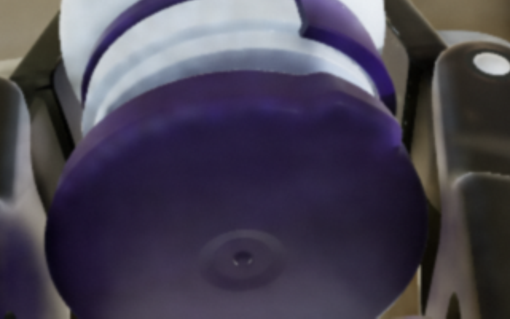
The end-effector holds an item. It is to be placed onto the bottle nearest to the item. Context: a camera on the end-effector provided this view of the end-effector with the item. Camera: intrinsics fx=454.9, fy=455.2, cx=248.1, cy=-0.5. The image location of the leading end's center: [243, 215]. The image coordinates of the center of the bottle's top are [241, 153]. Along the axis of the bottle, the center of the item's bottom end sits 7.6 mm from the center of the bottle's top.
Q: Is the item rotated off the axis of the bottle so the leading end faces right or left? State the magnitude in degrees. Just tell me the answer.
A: right, 2°
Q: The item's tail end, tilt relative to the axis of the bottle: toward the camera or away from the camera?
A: toward
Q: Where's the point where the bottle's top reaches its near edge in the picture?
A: [229, 50]
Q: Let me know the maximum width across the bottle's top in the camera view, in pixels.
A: 291 px
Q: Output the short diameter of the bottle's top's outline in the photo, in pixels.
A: 172 px
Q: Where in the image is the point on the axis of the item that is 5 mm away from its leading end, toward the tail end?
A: [245, 258]
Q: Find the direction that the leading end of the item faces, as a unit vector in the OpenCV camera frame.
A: [-0.07, -0.41, 0.91]
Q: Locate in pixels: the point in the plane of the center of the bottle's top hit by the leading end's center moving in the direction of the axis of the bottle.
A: [235, 154]
